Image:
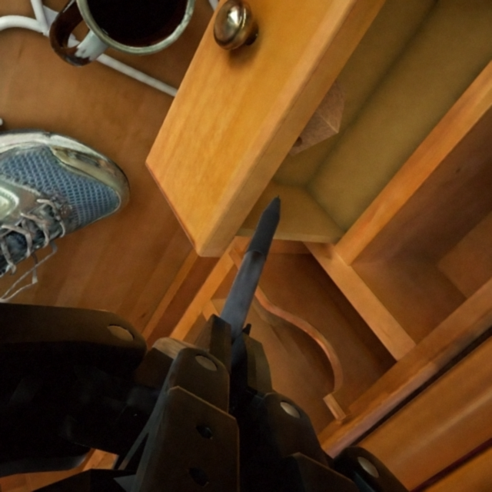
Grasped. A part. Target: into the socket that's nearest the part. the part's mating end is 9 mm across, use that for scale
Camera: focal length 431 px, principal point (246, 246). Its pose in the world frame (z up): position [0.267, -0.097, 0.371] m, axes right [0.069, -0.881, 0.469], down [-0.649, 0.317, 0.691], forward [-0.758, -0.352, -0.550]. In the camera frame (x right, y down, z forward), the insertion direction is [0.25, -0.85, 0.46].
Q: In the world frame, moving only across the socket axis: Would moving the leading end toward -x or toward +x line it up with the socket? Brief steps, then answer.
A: Move to the right ≈ 0.3 mm, along [-0.07, -0.75, 0.65]
Move away from the viewer ≈ 3.6 mm, along [-0.97, -0.09, -0.21]
x: 0.3 × -0.07 + 3.6 × -0.97 = -3.5 mm
=> -x
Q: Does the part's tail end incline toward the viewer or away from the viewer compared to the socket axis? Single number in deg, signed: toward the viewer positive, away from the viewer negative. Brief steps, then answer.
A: If it were straight, the part would be seen about 55° from end-on
It's seen about 32° from end-on
Its tail end leans 55 - 32 = 23° toward the viewer, so its leading end points away from the viewer
=> 23
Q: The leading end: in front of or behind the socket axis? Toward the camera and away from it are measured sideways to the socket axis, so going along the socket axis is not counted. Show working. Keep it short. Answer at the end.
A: Leading end at (278, 195), socket at (293, 141)
Gap along the axis ≈ 39.8 mm
Pushed straight in, it lands at (294, 136)
Its miss has a component of 4.7 px toward the viewer
Scale that way ≈ 1.3 px/mm
Offset = 4.7 / 1.3 = 3.6 mm
=> in front
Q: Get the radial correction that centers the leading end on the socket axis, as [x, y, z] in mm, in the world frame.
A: [-3.5, -0.5, -0.6]
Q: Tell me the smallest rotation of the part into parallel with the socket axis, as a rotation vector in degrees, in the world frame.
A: [1, -17, 15]
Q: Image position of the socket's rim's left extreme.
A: (285, 138)
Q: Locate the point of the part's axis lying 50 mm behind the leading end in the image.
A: (256, 258)
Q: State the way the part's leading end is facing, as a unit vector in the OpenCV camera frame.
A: [0.23, -0.60, 0.76]
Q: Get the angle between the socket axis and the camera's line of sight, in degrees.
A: 48°
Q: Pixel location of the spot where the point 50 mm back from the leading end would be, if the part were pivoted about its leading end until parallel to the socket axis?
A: (254, 286)
